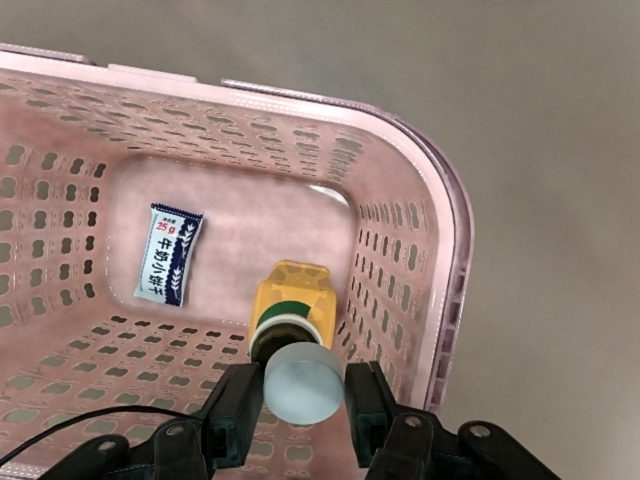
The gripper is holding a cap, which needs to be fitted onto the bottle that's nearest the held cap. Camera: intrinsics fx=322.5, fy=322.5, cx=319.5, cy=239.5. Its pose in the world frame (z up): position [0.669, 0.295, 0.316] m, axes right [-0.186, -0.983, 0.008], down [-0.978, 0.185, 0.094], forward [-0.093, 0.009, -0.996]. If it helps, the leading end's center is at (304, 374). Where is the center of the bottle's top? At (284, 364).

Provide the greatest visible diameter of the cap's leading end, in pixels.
78 px

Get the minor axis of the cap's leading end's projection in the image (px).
64 px

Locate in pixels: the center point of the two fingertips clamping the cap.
(304, 379)

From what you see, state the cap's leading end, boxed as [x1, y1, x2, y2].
[265, 341, 343, 405]

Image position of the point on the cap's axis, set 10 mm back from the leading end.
(303, 389)

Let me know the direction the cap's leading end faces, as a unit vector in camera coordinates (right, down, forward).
[-0.02, -0.31, 0.95]

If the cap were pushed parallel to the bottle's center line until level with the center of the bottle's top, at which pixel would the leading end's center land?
(304, 369)

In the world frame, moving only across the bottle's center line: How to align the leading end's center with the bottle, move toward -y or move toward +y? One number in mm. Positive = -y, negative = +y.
-9.9

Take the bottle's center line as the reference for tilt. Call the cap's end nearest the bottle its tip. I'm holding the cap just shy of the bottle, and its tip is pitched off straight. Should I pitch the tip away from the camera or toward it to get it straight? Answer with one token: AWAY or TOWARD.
AWAY

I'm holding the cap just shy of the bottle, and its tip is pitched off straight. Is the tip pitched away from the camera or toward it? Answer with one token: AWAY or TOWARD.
TOWARD

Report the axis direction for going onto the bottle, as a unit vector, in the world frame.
[0.00, 0.00, -1.00]

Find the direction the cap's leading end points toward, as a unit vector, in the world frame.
[0.22, -0.03, -0.97]

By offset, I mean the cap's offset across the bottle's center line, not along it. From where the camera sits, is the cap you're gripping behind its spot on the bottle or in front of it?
Behind

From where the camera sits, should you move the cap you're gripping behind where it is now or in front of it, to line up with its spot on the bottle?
In front

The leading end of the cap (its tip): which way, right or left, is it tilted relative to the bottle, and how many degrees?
Left, 3°

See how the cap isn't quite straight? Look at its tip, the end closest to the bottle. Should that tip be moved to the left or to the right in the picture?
Right
